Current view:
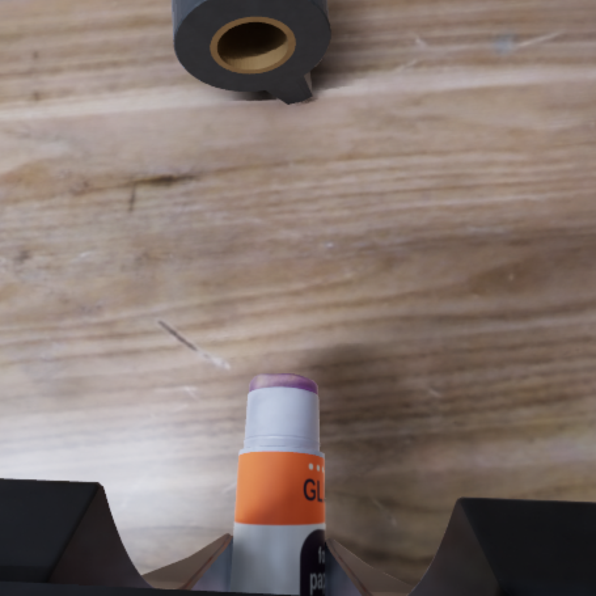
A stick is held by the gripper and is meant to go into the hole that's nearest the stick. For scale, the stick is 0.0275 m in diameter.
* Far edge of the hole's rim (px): (255, 69)
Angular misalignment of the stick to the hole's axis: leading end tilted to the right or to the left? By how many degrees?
7° right
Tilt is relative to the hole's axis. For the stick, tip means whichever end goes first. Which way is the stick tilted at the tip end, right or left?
Right
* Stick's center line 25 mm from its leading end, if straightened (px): (290, 455)
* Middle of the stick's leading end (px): (283, 380)
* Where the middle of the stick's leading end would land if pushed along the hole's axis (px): (253, 48)
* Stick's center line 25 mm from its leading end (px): (281, 456)
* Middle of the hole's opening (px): (253, 47)
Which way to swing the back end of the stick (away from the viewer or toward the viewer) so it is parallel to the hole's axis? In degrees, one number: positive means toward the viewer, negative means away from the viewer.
-18
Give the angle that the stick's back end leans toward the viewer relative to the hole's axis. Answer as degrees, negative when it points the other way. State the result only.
18
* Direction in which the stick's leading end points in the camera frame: [0.04, -0.88, 0.47]
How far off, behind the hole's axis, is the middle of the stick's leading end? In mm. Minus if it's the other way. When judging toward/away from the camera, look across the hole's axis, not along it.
0.3
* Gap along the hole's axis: 129.4 mm
